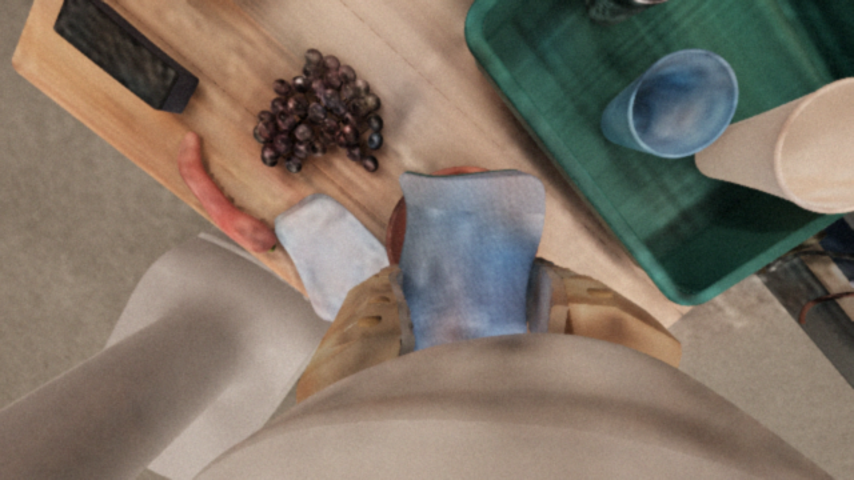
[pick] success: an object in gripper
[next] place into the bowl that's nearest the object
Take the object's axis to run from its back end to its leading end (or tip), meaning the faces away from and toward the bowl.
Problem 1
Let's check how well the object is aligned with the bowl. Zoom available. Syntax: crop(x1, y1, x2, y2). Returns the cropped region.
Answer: crop(220, 0, 630, 410)
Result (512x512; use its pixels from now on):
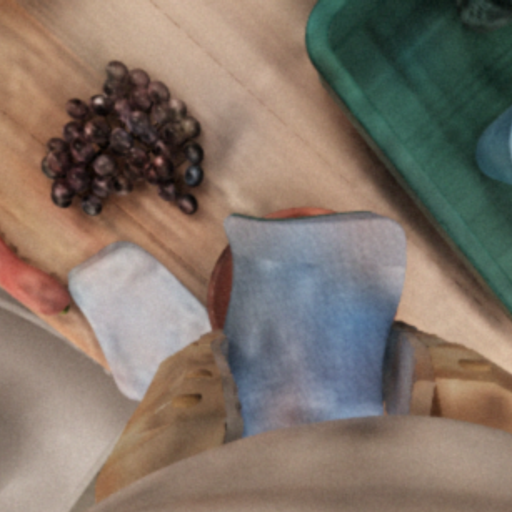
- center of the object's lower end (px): [305, 339]
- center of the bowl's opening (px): [300, 304]
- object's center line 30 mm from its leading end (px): [307, 368]
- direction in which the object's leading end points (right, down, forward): [0.09, -0.29, 0.95]
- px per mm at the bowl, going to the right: 1.3
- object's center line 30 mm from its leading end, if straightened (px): [308, 364]

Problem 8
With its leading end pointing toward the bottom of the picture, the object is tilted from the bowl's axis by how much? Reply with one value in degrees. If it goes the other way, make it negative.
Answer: -3

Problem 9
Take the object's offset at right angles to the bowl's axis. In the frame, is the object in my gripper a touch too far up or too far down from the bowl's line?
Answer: up

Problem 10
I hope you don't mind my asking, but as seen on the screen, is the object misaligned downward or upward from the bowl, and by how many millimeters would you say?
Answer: Upward, 14.8 mm
